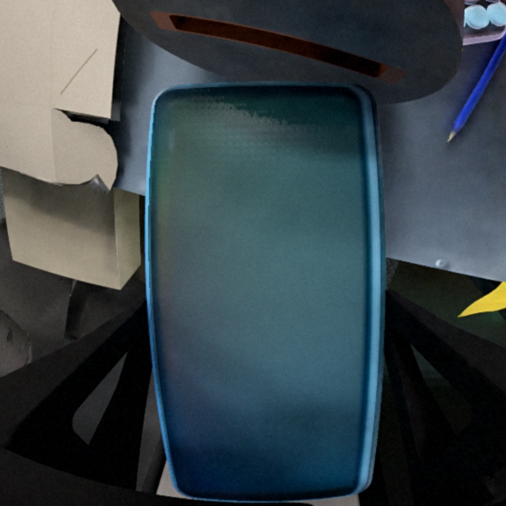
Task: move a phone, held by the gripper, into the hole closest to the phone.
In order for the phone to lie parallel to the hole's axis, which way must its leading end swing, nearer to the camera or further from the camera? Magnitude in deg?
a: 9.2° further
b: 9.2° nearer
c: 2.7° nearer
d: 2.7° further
b
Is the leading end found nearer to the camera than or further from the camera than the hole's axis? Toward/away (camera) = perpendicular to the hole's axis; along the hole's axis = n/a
Further
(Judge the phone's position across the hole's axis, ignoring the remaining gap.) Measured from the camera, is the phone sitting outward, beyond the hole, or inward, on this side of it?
Outward
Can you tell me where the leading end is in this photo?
(264, 86)
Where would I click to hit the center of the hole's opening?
(276, 41)
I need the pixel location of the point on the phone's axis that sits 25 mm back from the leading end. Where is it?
(264, 149)
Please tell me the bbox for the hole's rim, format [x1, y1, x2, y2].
[167, 14, 389, 78]
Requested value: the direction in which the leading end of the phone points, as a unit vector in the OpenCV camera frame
[-0.02, -0.99, 0.11]
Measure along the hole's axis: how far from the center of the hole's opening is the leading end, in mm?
17.5 mm
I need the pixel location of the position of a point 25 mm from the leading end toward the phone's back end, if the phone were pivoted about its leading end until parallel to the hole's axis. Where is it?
(246, 148)
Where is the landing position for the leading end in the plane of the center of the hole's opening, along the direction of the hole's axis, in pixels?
(275, 46)
